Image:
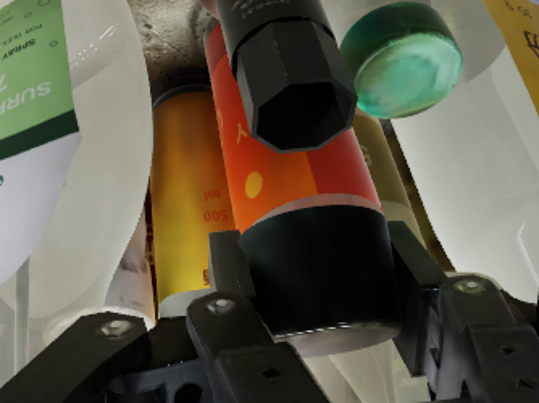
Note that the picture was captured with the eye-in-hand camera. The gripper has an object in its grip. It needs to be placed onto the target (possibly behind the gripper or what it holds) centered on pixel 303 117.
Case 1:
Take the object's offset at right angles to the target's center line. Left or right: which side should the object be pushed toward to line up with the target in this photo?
right

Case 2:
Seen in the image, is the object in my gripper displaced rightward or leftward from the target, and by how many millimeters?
Leftward, 6 mm

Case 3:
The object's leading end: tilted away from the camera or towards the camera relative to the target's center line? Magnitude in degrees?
12.7° towards

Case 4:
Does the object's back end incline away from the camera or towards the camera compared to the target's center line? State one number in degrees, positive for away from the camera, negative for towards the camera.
12.7

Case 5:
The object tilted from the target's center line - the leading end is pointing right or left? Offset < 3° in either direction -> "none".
Right

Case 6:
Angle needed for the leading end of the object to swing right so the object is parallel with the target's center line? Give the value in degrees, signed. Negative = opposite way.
-6.3

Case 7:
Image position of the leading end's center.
(312, 233)

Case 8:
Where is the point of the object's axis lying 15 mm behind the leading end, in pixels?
(320, 297)

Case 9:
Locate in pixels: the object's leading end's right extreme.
(387, 220)

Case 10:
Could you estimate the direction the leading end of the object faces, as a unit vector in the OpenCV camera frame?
[-0.06, -0.92, 0.39]

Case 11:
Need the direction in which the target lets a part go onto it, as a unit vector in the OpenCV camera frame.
[-0.10, -0.79, 0.60]

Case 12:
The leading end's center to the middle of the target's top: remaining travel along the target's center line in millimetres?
34 mm

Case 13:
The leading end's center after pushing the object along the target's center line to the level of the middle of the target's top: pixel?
(282, 123)

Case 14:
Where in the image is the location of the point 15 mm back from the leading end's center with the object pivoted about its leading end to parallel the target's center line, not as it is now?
(326, 290)
